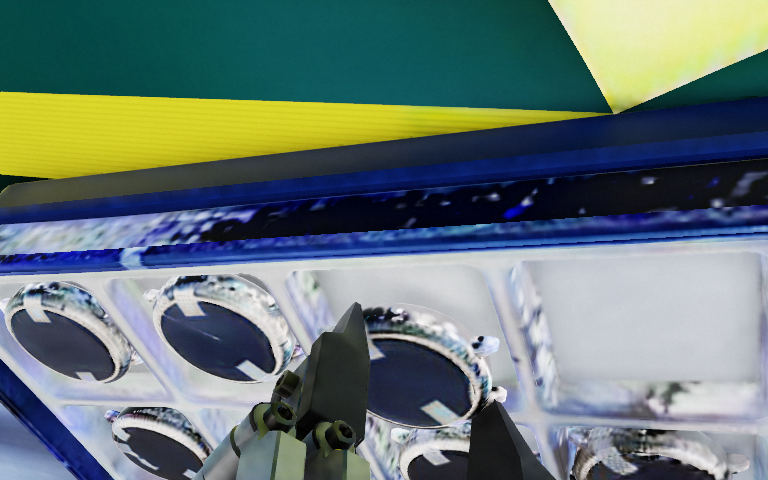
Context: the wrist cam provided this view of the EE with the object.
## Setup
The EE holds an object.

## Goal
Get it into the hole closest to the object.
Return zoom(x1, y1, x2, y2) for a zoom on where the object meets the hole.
zoom(120, 30, 570, 480)
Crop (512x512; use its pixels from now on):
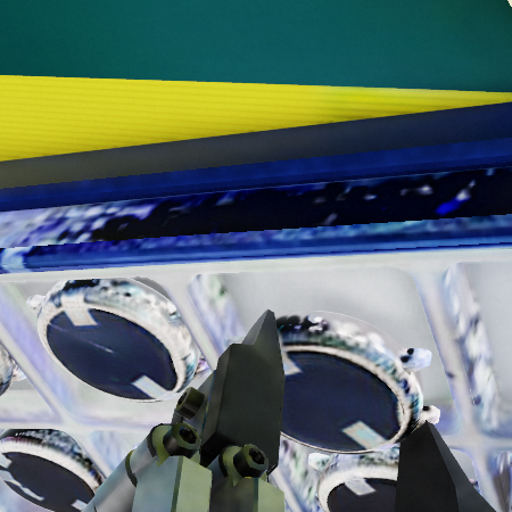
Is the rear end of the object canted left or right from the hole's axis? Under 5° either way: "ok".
ok
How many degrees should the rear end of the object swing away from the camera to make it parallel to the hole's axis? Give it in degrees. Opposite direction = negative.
1.1
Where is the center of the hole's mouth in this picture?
[326, 358]
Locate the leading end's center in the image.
[335, 365]
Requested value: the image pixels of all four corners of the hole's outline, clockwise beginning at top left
[179, 274], [411, 265], [465, 437], [263, 428]
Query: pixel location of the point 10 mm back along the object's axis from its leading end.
[326, 397]
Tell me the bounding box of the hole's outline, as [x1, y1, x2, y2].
[179, 265, 465, 437]
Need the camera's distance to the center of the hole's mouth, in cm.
21.4 cm
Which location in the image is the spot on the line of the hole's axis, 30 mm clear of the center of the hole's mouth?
[294, 462]
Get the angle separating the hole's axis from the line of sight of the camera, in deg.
53.3°
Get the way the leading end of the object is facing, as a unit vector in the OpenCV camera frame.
[0.25, -0.67, 0.70]
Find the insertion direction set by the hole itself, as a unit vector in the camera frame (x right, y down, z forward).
[0.26, -0.67, 0.69]
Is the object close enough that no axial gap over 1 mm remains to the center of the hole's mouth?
Yes
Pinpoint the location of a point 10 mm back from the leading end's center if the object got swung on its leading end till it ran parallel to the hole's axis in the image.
[325, 397]
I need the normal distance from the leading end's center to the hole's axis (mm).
2.5 mm
